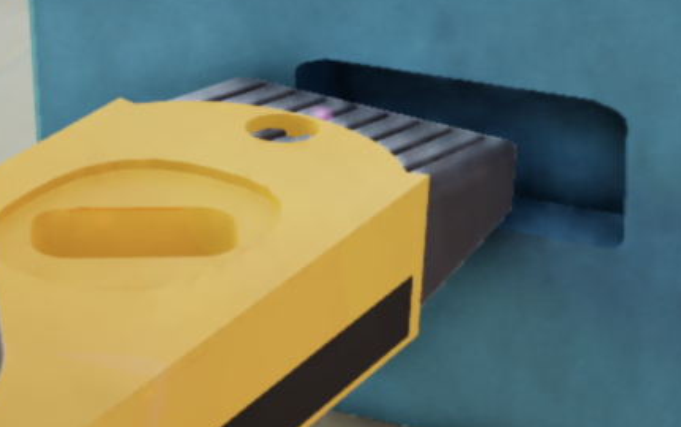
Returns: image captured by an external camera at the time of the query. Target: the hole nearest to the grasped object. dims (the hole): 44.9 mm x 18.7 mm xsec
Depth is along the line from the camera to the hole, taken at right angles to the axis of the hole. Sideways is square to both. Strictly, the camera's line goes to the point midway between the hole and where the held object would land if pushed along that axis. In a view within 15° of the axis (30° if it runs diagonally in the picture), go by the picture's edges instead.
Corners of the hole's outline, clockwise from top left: (294, 53), (627, 105), (623, 251), (297, 193)
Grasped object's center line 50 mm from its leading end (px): (168, 282)
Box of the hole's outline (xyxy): [294, 53, 627, 251]
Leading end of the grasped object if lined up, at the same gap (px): (455, 150)

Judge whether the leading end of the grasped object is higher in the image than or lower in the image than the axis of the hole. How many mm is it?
Higher, 7 mm
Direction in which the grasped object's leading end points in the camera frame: [0.45, -0.33, 0.83]

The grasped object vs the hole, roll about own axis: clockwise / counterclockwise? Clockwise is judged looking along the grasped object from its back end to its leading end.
Clockwise

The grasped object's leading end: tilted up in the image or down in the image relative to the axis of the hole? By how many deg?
0°
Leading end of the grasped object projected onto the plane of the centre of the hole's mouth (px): (375, 140)
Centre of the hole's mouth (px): (455, 150)
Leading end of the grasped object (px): (375, 140)
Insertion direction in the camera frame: [0.45, -0.33, 0.83]

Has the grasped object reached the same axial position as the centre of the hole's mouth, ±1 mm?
Yes

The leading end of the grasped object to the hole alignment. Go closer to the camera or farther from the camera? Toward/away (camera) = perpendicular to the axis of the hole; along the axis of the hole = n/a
Closer
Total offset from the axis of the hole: 11 mm
